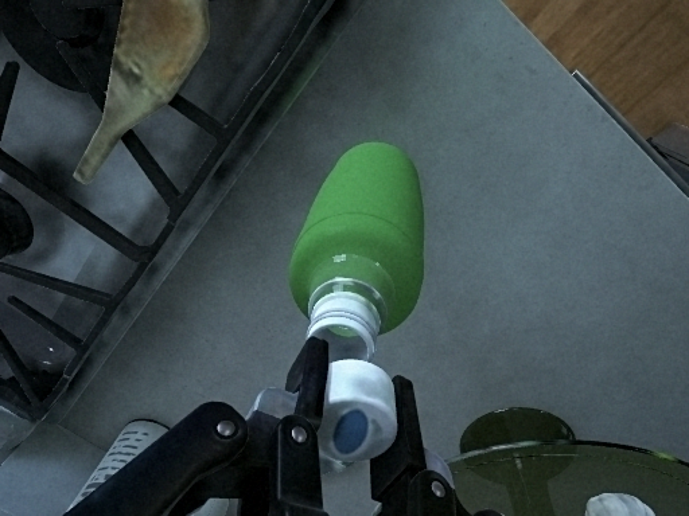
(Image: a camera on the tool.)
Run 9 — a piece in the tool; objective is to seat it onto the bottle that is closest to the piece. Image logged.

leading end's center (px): (350, 392)
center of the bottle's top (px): (339, 351)
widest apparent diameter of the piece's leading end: 86 px
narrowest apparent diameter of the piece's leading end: 64 px
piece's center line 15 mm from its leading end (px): (350, 427)
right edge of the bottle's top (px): (373, 357)
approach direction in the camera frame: [0.12, -0.47, 0.87]
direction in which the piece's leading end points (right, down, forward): [0.02, -0.47, 0.88]
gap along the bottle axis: 16.7 mm
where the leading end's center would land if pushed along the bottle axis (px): (355, 360)

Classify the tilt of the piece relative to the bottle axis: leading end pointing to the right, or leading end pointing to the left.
left

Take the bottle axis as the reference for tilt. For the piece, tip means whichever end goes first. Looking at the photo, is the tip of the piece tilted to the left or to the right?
To the left.

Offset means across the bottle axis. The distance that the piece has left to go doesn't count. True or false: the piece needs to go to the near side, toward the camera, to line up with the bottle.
True

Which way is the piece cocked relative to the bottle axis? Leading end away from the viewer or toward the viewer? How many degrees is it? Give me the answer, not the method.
away, 0.8°
